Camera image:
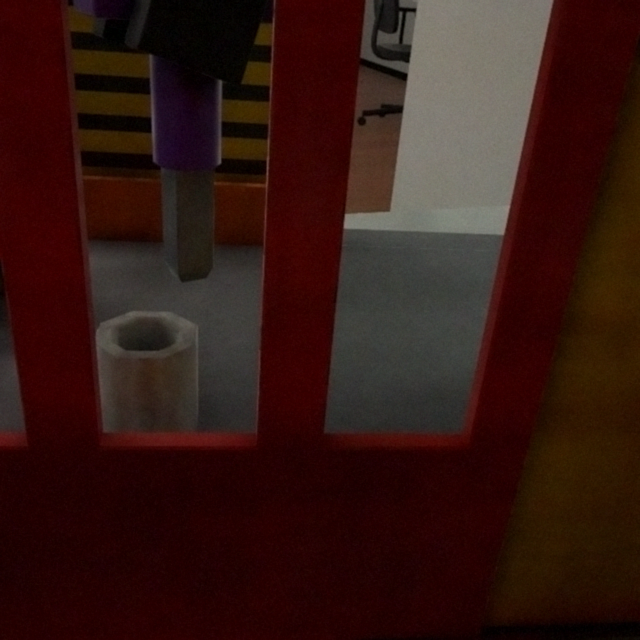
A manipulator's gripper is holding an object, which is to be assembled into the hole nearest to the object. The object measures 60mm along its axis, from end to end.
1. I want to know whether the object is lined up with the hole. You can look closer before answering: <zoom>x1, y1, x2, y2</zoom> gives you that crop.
<zoom>0, 100, 300, 400</zoom>
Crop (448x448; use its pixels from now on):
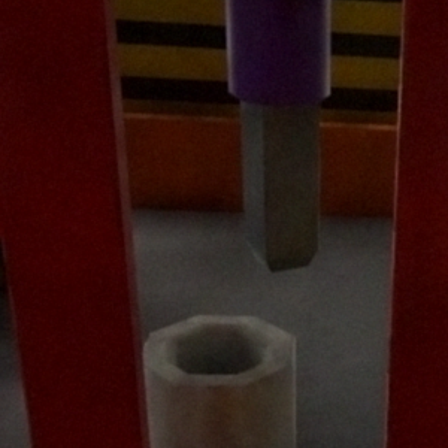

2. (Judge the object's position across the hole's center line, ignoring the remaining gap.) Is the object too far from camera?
No

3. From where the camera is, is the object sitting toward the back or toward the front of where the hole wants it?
front

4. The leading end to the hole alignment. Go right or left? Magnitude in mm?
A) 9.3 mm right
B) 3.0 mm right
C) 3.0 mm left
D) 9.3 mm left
D

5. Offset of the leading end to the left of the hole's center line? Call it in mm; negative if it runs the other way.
-9.3

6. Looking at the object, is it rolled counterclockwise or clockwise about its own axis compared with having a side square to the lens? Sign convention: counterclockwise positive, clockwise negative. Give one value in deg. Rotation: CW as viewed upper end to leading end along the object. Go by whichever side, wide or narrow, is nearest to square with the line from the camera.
23
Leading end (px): (282, 263)
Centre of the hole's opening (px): (219, 348)
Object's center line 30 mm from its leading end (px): (279, 48)
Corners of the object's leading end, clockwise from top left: (250, 258), (294, 251), (314, 268), (269, 276)
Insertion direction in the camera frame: [-0.08, 0.89, 0.46]
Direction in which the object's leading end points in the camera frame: [-0.07, 0.89, 0.45]
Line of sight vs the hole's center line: 62°
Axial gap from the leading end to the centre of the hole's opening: 15.5 mm
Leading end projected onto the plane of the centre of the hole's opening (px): (283, 359)
